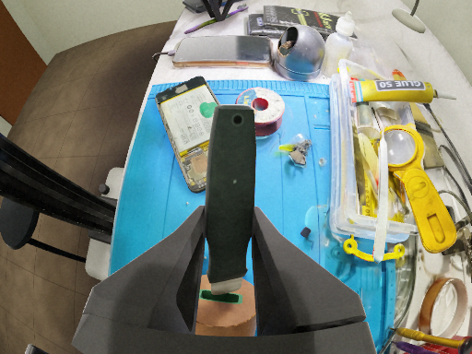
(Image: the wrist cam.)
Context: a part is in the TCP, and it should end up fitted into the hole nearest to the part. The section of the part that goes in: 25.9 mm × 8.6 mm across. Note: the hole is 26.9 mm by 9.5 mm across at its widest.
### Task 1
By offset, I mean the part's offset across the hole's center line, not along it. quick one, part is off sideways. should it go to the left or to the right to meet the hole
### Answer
to the left
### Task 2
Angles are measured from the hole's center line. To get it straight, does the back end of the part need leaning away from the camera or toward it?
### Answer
Away from the camera
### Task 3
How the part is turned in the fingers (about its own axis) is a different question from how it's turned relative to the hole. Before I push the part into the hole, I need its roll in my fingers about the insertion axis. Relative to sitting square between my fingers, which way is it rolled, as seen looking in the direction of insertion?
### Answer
Counterclockwise
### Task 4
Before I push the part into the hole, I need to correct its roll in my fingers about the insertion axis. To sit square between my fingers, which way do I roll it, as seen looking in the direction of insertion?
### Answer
Clockwise
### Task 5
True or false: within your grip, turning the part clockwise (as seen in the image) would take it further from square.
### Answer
False
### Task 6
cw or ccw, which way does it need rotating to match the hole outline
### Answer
cw
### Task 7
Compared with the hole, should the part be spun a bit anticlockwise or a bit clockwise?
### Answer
clockwise
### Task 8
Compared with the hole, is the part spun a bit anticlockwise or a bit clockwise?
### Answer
anticlockwise
